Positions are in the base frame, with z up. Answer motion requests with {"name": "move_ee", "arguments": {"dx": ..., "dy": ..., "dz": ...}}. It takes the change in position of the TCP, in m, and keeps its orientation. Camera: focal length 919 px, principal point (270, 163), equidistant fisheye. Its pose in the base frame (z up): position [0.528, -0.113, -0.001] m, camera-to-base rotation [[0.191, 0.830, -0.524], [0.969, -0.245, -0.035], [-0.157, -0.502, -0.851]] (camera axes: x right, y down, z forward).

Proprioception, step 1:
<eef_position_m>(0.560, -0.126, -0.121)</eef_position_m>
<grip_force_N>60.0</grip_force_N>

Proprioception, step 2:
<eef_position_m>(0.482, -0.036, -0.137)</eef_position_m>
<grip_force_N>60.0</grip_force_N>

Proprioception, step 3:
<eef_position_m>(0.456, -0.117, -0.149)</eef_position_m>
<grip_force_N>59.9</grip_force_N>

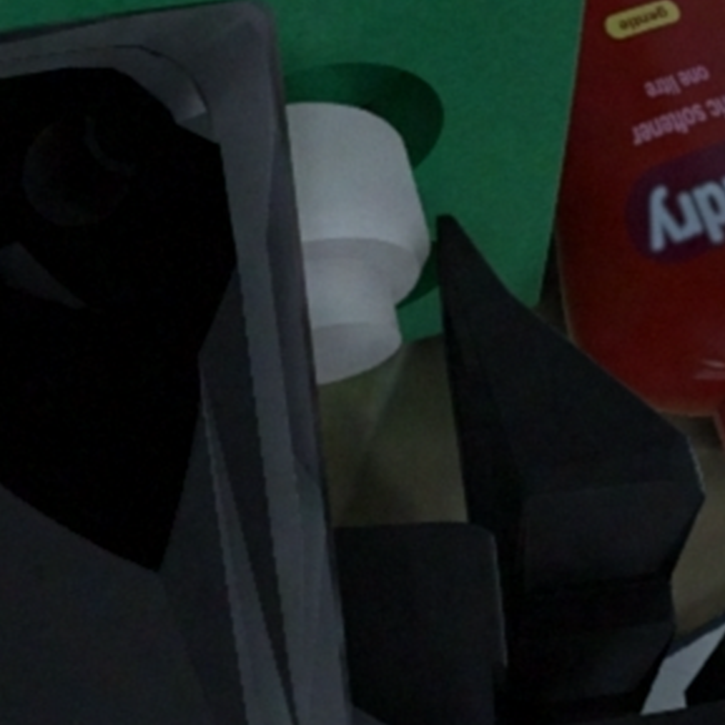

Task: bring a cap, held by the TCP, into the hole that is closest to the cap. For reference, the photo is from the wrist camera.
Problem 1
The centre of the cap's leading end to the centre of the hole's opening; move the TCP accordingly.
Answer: {"name": "move_ee", "arguments": {"dx": -0.007, "dy": 0.009, "dz": -0.002}}
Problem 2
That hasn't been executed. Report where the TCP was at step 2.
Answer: (0.482, -0.036, -0.137)
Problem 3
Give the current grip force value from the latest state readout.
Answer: 59.9 N
